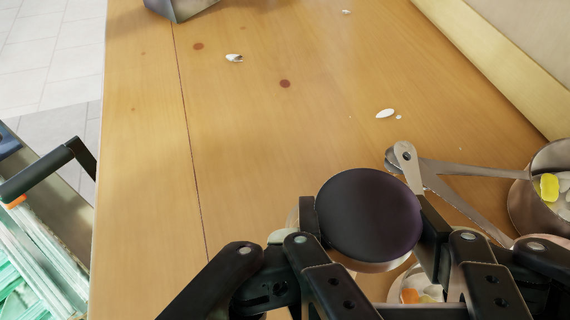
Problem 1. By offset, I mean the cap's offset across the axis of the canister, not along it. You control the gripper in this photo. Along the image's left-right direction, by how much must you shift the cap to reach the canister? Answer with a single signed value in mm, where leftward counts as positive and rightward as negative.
+17 mm
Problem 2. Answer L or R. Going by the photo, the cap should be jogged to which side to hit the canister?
L
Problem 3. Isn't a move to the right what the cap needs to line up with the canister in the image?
No
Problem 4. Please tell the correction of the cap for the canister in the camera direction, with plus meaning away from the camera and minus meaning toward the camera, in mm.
+4 mm
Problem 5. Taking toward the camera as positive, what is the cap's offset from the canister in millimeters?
4 mm
